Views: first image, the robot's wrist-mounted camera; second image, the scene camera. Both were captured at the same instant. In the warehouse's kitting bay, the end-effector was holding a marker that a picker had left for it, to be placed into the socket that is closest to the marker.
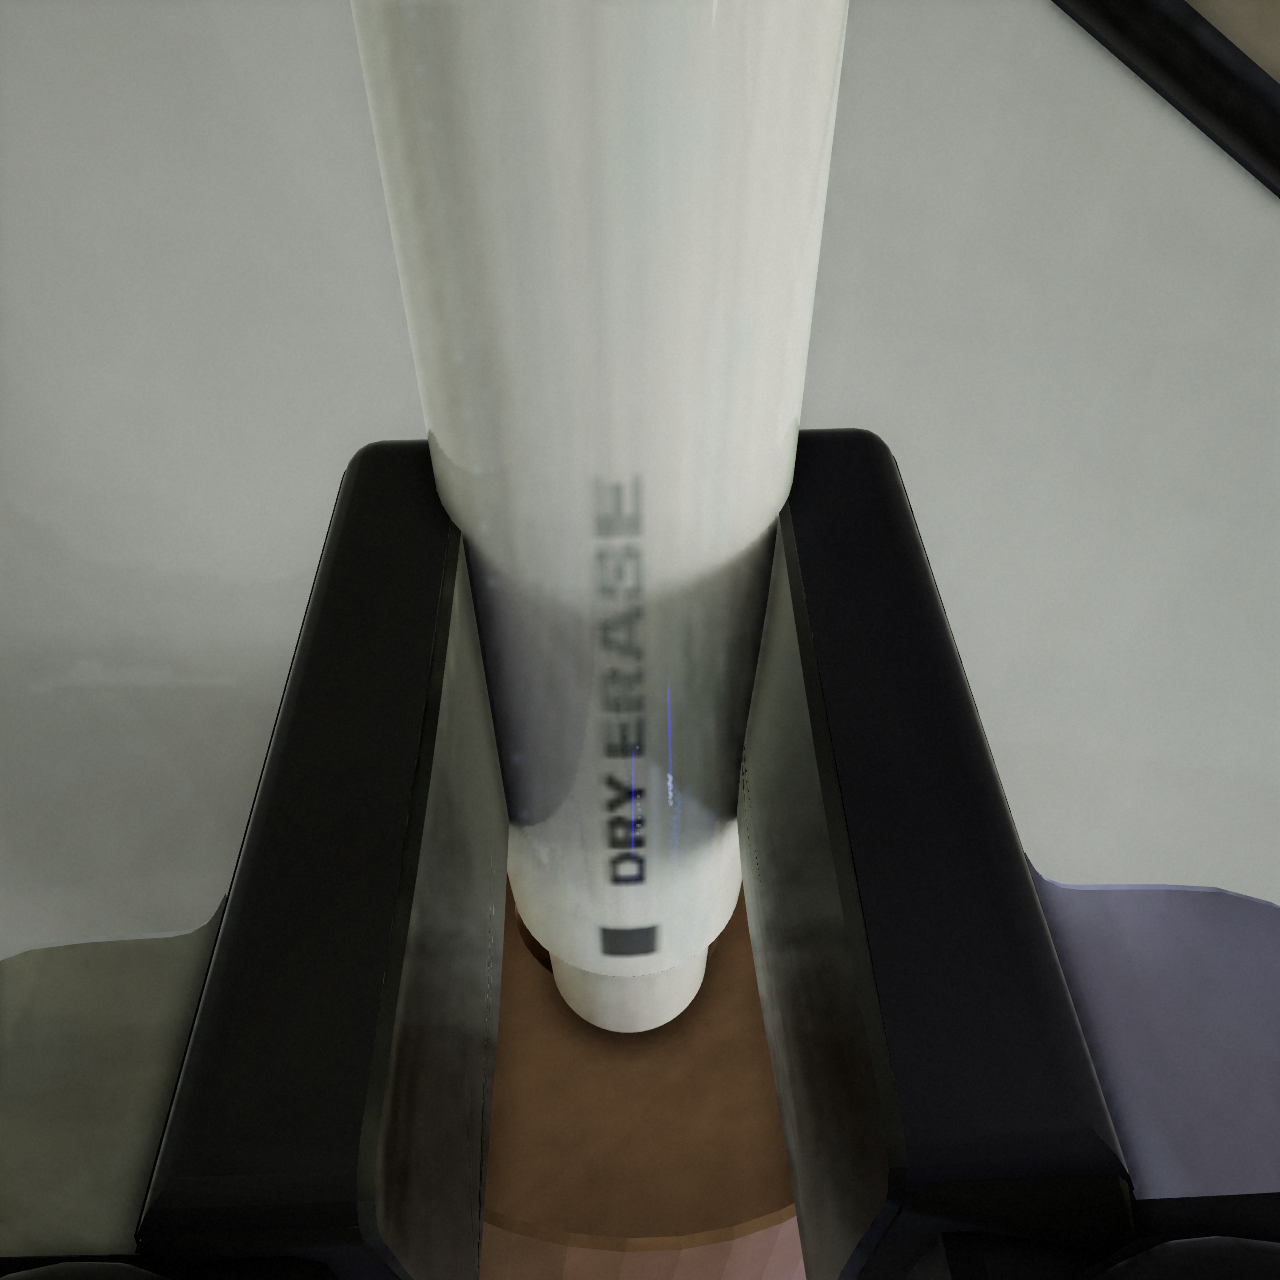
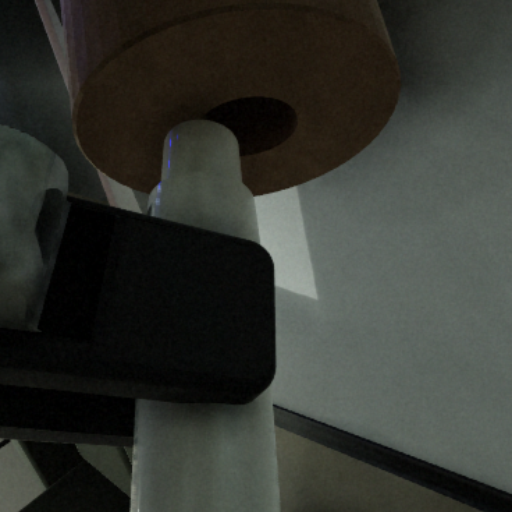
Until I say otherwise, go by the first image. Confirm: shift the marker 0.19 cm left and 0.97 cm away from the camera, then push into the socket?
No. Swing the marker's back end 6.3° right and 12.7° away from the camera, pivoting on its leading end. Then make that move, and guide it straight in.
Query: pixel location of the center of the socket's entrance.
(618, 910)
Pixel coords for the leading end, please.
(629, 962)
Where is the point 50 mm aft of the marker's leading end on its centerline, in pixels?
(615, 470)
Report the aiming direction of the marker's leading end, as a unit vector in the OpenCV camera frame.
[0.01, 0.74, 0.68]
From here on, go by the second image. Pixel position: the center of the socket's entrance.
(247, 128)
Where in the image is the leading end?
(201, 143)
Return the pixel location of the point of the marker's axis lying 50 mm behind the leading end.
(205, 419)
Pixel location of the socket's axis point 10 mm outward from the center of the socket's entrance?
(256, 174)
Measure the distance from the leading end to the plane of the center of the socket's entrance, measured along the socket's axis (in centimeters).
0.42 cm
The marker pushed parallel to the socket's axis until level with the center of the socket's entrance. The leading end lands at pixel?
(198, 123)
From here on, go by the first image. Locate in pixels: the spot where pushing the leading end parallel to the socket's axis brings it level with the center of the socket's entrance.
(623, 994)
